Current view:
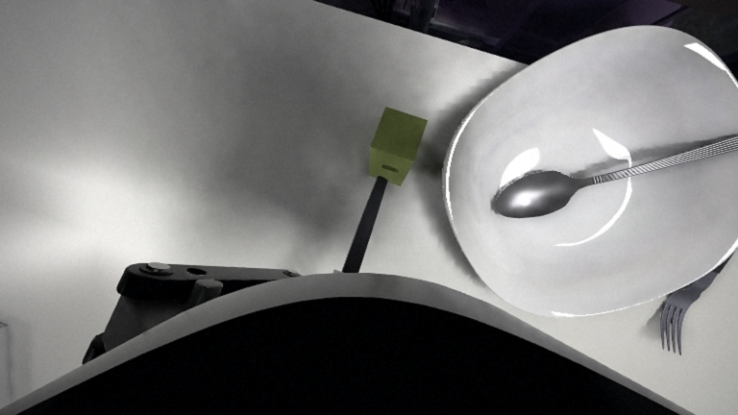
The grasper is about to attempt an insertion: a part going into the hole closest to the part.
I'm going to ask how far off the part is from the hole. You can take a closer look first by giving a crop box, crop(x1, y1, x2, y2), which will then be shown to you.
crop(340, 120, 440, 220)
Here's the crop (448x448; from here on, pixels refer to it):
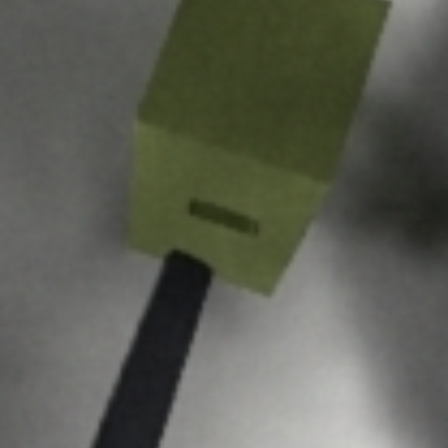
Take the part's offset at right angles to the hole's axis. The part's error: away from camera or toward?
Toward the camera.
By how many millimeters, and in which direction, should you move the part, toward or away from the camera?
5.6 mm away from the camera
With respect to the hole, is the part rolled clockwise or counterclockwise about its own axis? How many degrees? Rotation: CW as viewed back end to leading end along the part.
Unclear from this view: somewhere between 35° clockwise and 3° counterclockwise. I'd look again from closer, or from another side.
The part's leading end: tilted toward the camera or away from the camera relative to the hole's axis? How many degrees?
Away, 5°
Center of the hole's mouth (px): [224, 217]
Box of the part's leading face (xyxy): [168, 244, 216, 270]
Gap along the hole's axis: 11.0 mm
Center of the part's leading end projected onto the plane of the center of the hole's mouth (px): [213, 199]
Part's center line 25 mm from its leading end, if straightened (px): [143, 393]
